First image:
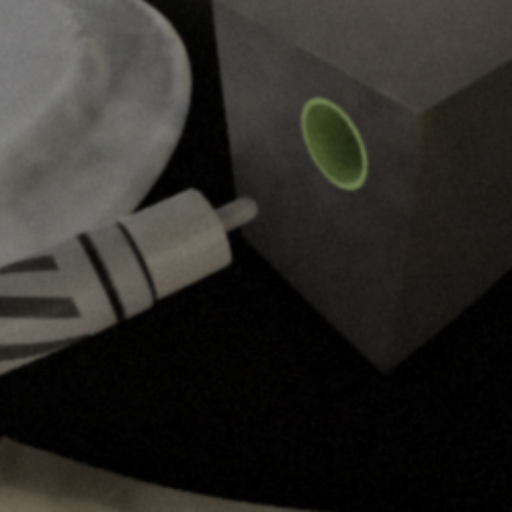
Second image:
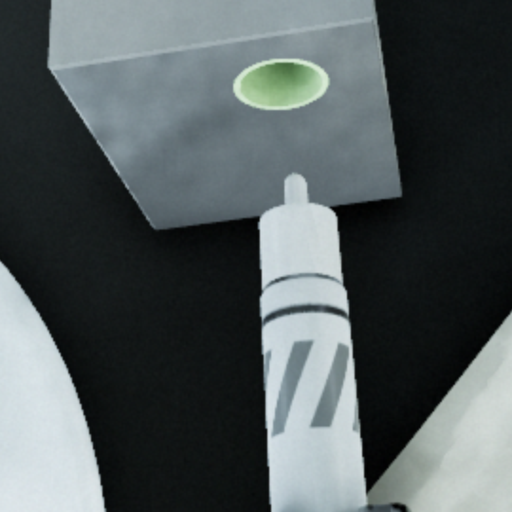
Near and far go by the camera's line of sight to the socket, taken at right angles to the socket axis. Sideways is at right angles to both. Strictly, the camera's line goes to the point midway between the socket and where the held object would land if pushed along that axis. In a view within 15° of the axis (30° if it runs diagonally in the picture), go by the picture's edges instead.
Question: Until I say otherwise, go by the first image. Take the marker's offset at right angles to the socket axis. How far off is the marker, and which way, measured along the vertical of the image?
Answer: 2.4 mm toward the bottom

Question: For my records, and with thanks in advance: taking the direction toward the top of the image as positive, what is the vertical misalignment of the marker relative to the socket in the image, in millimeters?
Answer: -2.4 mm

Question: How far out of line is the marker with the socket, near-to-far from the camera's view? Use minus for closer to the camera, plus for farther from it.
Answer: +1.7 mm

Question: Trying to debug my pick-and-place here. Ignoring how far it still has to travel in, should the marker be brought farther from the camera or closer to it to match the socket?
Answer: Closer

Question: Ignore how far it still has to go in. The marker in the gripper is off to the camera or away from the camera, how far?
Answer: Away from the camera, 1.7 mm.
